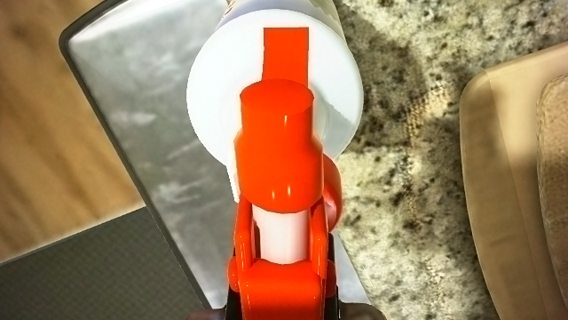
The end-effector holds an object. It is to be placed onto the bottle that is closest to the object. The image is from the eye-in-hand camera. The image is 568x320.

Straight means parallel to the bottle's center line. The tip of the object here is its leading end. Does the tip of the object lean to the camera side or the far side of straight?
It leans to the camera side, by 12°.
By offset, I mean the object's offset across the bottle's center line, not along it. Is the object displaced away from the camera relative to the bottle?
No
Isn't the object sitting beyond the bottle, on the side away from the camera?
No
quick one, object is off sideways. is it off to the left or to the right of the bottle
to the right
